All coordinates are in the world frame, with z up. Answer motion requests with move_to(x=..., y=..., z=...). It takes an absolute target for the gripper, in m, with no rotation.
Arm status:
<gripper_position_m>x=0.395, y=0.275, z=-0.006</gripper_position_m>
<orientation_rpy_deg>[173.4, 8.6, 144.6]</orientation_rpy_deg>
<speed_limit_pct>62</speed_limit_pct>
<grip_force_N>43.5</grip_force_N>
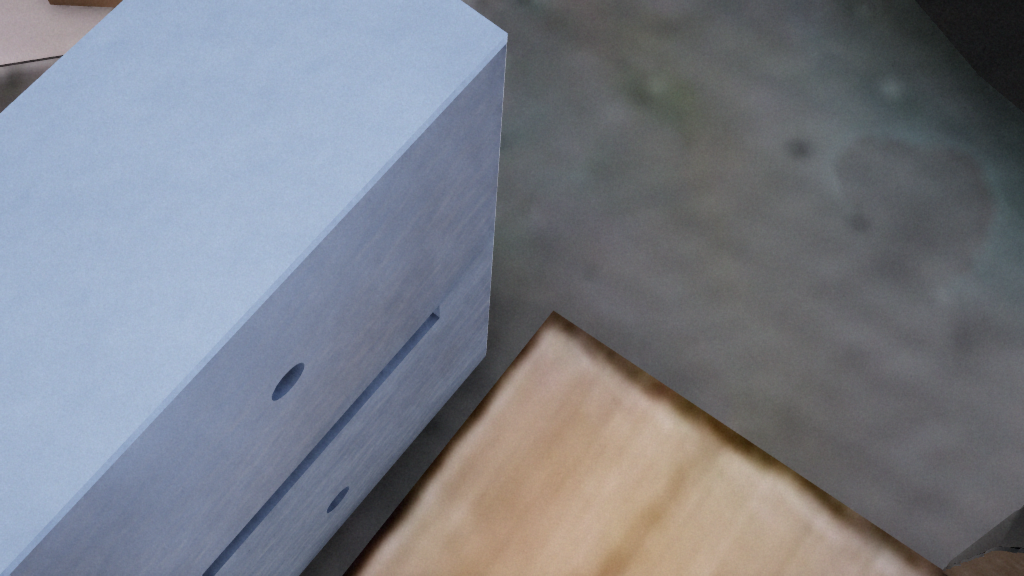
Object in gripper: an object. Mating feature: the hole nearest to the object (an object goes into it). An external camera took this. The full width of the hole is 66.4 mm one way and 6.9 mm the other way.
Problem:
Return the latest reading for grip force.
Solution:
43.5 N

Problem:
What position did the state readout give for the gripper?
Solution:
x=0.395, y=0.275, z=-0.006

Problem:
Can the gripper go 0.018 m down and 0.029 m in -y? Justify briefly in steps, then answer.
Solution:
Now at x=0.395, y=0.275, z=-0.006
Move by x=0.000, y=-0.029, z=-0.018
x: 0.395 + 0.000 = 0.395
y: 0.275 - 0.029 = 0.246
z: -0.006 - 0.018 = -0.024
Final answer: move_to(x=0.395, y=0.246, z=-0.024)
